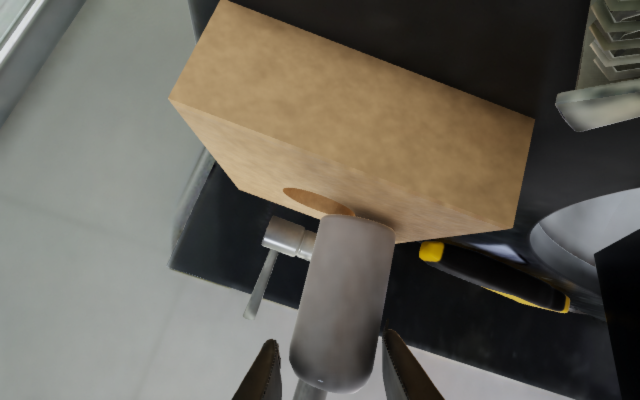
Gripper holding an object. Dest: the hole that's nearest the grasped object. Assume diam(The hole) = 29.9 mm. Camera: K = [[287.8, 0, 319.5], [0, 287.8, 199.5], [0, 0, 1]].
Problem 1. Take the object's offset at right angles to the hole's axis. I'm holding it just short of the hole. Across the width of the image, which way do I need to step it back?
To the left.
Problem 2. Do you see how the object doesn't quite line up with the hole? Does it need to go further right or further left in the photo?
It needs to go further left.
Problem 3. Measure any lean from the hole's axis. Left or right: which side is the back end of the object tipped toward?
Right
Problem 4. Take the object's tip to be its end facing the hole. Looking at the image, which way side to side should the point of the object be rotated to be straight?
Right
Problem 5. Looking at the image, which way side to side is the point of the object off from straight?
Left
